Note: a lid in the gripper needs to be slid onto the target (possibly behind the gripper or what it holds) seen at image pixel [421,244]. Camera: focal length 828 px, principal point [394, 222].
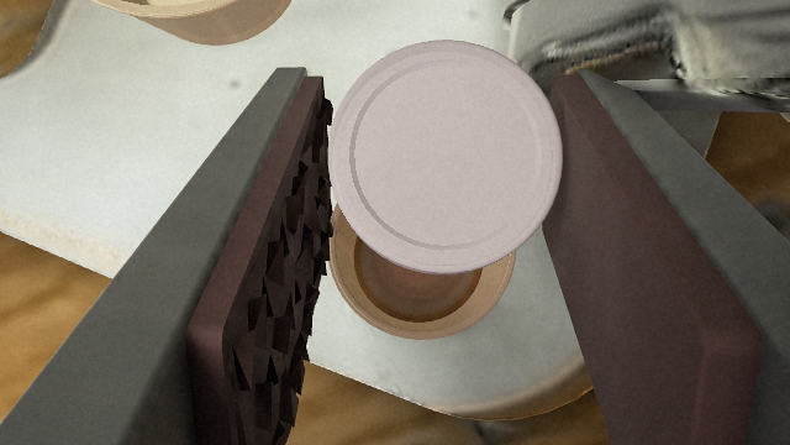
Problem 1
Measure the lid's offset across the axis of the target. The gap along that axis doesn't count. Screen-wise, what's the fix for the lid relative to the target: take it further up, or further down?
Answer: Take it further down on the screen.
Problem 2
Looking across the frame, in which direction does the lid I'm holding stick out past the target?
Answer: To the right.
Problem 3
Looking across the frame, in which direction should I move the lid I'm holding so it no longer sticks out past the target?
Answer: To the left.
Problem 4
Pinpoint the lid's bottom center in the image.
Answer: [442, 162]
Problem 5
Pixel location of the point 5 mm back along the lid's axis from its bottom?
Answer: [445, 155]
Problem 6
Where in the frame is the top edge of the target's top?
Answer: [421, 149]
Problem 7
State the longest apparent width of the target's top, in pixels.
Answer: 192 px
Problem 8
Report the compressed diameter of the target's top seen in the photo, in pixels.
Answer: 187 px
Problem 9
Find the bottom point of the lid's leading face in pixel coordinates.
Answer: [443, 275]
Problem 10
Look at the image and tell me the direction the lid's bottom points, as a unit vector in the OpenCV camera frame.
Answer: [0.01, 0.08, 1.00]
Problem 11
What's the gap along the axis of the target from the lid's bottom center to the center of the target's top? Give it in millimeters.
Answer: Hard to tell when looking along the axis: probably 0 to 11 mm. A look from the side would help.
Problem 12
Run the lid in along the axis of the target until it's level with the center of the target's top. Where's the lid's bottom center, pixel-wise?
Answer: [440, 171]
